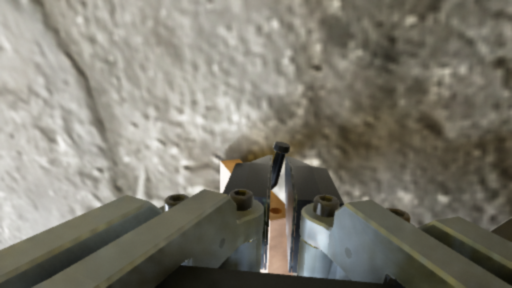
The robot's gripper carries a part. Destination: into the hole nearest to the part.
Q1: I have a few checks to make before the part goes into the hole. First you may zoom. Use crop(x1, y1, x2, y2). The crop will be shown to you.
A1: crop(200, 120, 310, 230)
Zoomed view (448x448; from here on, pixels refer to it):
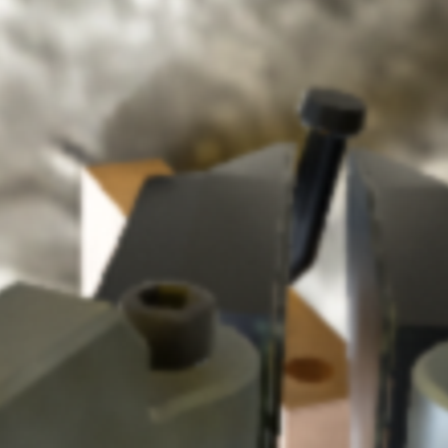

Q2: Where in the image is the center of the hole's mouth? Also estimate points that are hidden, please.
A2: (309, 370)

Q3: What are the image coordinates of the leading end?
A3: (288, 283)

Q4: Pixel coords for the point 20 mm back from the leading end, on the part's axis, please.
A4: (331, 116)

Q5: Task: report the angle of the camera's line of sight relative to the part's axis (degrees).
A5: 65°

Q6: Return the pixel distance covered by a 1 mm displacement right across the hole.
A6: 9.7

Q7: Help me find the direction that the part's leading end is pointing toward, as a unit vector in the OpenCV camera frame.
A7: [-0.21, 0.93, 0.30]

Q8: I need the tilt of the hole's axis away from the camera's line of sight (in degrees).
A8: 61°

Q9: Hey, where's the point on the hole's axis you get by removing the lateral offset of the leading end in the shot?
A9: (311, 327)

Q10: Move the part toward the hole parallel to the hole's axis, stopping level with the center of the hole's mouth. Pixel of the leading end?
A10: (287, 323)

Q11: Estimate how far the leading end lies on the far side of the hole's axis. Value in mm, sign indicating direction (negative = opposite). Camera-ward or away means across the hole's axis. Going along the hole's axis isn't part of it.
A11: 10.2

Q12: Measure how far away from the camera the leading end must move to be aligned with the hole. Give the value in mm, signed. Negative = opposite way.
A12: -10.2

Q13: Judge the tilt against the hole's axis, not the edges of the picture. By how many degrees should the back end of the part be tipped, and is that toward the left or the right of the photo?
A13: 11°, toward the left.

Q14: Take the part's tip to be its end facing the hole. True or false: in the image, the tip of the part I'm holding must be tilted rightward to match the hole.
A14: True

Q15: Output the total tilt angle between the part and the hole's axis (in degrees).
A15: 11°
